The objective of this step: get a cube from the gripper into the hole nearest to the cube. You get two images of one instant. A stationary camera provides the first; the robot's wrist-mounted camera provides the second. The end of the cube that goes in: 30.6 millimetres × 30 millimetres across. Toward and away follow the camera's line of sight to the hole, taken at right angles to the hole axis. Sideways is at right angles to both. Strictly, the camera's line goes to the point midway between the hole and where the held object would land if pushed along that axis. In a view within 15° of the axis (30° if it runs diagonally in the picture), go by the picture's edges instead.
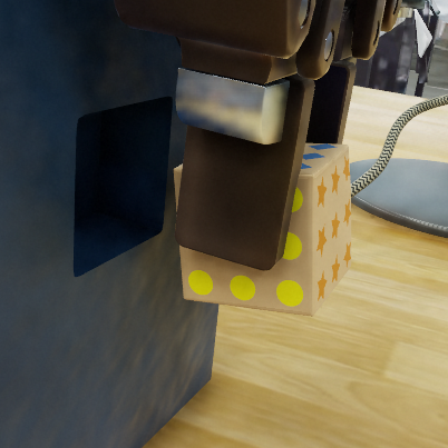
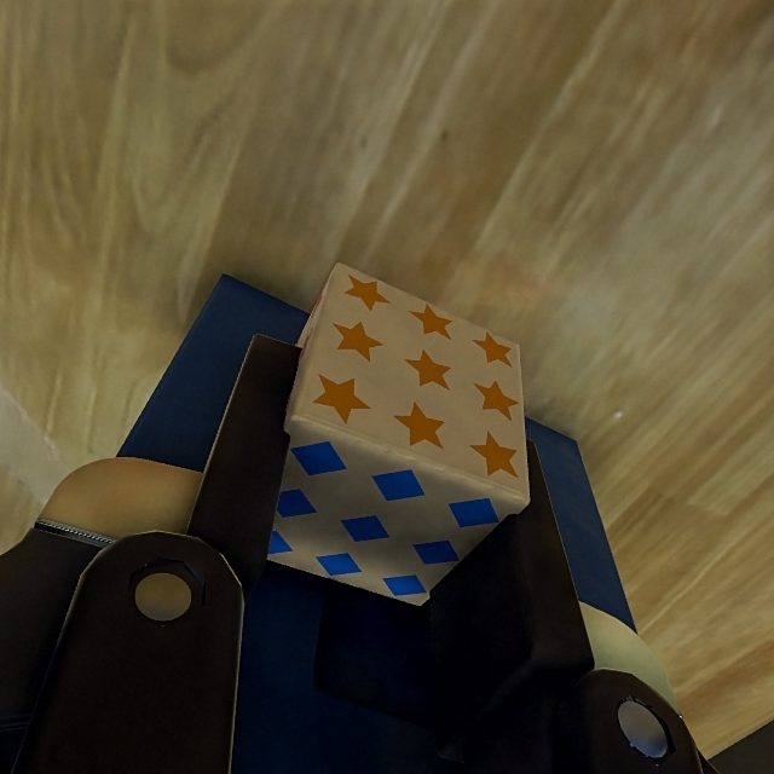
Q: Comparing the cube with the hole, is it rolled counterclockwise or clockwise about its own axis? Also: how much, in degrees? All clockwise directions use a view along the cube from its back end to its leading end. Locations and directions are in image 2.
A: 1 deg counterclockwise

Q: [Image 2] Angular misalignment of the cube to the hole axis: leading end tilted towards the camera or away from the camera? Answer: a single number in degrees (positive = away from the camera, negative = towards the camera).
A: 9

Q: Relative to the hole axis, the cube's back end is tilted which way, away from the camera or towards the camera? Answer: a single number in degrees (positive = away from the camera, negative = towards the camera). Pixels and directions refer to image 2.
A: -9

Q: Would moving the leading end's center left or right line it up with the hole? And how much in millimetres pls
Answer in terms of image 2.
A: 22.0 mm right

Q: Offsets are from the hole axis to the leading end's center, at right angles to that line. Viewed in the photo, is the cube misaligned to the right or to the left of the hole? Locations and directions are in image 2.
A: Left

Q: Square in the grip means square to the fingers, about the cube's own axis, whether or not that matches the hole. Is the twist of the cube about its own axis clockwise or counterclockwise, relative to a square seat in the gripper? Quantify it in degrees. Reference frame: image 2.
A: 0 deg
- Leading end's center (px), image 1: [205, 215]
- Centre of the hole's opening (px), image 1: [125, 181]
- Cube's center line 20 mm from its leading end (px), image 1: [287, 222]
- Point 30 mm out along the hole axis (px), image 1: [258, 217]
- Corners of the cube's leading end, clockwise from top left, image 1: [168, 166], [229, 138], [234, 254], [178, 300]
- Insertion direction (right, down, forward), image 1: [-0.91, -0.24, 0.35]
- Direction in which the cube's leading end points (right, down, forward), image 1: [-0.93, -0.07, 0.37]
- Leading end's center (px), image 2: [339, 496]
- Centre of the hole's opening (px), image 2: [418, 623]
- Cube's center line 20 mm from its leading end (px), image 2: [394, 421]
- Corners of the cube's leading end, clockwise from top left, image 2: [271, 396], [428, 457], [417, 612], [221, 548]
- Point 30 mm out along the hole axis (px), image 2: [528, 507]
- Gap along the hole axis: 8.9 mm
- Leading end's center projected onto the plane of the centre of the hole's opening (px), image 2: [315, 530]
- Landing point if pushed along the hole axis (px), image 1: [171, 205]

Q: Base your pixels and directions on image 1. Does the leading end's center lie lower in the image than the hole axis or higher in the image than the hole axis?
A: Lower

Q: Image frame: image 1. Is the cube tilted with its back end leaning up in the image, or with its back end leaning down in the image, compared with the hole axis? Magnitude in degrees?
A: 9 deg up

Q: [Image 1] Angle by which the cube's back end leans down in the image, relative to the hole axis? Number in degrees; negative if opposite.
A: -9
